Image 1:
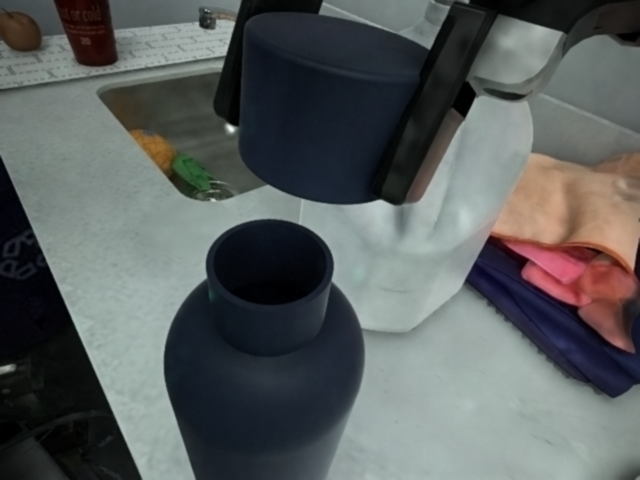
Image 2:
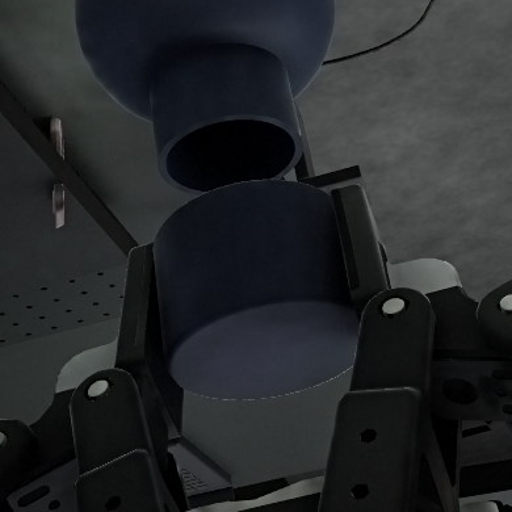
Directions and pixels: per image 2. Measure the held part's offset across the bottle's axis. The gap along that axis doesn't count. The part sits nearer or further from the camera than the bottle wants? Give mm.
Nearer, 14.5 mm.

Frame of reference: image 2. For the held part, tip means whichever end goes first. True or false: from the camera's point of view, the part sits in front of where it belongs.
True

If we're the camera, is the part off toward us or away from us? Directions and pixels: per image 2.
toward us

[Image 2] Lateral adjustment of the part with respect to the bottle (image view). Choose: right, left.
Left

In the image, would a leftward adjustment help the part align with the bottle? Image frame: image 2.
Yes

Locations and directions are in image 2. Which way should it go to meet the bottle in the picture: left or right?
Left

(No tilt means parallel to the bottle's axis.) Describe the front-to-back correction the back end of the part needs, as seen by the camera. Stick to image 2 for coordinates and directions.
Leaning away from the camera

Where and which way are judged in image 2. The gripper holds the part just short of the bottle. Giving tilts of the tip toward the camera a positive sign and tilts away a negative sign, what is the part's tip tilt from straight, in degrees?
-5°
